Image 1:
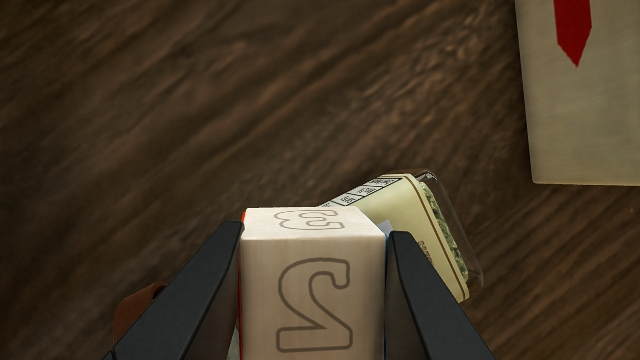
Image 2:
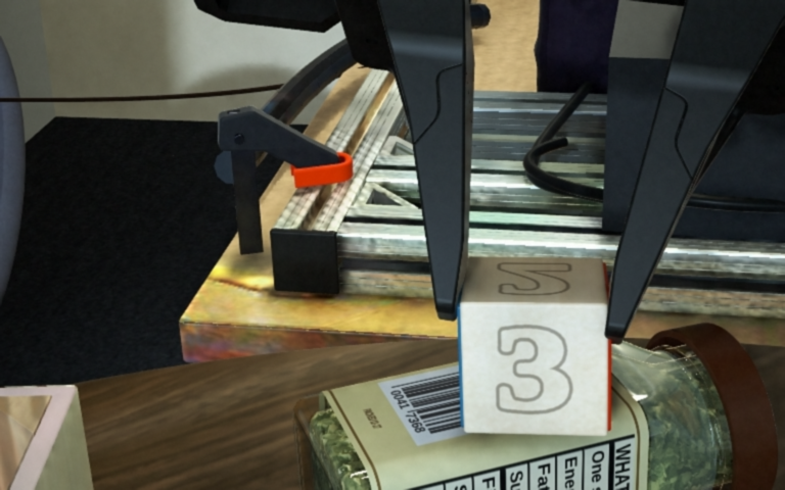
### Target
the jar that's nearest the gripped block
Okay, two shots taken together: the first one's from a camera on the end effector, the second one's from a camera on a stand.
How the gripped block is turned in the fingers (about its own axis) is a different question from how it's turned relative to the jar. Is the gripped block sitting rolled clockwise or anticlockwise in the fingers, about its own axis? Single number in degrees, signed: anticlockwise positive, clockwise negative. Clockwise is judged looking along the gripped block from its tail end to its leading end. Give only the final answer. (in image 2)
4
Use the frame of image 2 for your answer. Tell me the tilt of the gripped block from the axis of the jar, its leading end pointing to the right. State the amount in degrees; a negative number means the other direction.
1
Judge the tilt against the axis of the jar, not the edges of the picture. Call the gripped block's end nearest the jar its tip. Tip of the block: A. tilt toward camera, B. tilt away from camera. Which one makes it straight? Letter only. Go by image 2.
B
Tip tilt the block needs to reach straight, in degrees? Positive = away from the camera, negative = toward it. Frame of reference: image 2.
+7°
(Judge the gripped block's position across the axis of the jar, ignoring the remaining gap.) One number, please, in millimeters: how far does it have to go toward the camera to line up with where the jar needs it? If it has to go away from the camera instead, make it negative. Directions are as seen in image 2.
-12 mm
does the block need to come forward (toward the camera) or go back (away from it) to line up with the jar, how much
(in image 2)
back, 12 mm
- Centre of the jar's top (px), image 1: [320, 299]
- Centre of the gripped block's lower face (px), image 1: [302, 259]
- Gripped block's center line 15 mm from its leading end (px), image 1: [306, 278]
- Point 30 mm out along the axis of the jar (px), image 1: [334, 339]
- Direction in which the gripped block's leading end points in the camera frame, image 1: [-0.11, -0.13, 0.99]
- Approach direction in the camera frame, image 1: [-0.09, -0.01, 1.00]
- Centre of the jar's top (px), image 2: [512, 391]
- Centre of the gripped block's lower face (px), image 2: [535, 405]
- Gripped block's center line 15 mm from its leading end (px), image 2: [536, 342]
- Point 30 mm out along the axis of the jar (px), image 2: [514, 274]
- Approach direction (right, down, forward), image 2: [0.03, 0.90, 0.43]
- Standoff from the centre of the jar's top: 0.004 m
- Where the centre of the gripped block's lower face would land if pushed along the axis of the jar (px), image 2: [535, 421]
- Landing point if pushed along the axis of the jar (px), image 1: [302, 256]
